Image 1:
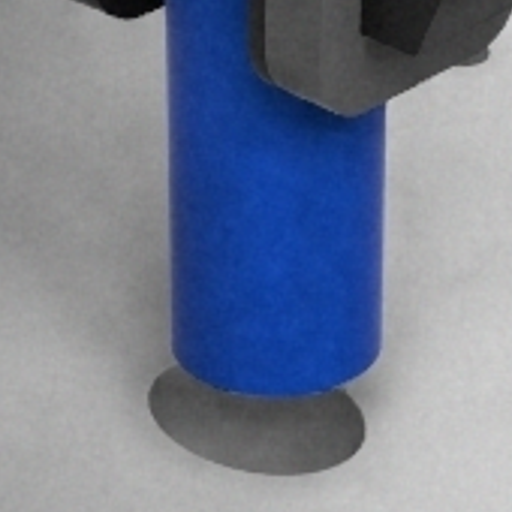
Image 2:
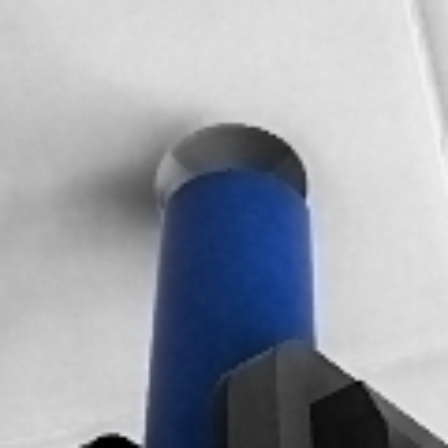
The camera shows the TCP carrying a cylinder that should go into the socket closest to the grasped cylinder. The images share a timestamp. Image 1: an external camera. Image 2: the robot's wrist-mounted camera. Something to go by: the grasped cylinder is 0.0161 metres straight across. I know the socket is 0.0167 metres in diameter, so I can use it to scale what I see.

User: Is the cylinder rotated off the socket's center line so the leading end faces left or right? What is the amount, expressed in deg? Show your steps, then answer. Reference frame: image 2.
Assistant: Leading end at (236, 220)
10 mm back along its center line: (234, 291)
If it were straight, that would be at (237, 279)
The difference has a component of 2.7 px left
At about 9.92 px/mm, that's 2.7 / 9.92 = 0.3 mm
Its rear end leans asin(0.3 / 10) = 2° that way, so its leading end points right
So: right, 2°

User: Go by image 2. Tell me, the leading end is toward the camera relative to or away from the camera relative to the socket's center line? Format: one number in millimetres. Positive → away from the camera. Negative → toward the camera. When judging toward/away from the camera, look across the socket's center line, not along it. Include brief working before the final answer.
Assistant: Image 2: leading end at (236, 220), socket at (231, 189)
Image 1: leading end at (276, 346), socket at (258, 411)
Let g be the gap along the axis, d the offset away from image 2's camera, and s the offset to the right in image 2
s ≈ 0.5 mm
In image 2 it looks 3.4 mm out along the axis: 0.57 g + 0.82 d = 3.4
In image 1 it looks 5.2 mm out along the axis: 0.85 g - 0.13 d - 0.52 s = 5.2
Solving: g = 6.4 mm, d = -0.3 mm
So: -0.3

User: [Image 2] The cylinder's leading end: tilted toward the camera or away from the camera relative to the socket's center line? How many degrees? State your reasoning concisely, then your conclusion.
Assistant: If it were straight, the cylinder would be seen about 36° from end-on
It's seen about 46° from end-on
Its rear end leans 46 - 36 = 10° away from the camera, so its leading end points toward the camera
So: toward, 10°
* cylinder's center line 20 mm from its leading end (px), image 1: (277, 115)
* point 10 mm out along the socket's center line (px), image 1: (280, 302)
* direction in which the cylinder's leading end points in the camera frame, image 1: [-0.07, 0.87, 0.50]
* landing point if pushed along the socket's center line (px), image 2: (235, 187)
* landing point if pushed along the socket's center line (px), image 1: (262, 415)

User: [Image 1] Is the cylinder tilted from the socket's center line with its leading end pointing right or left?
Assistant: right

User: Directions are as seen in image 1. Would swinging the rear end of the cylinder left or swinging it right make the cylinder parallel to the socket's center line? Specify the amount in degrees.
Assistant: right, 10°
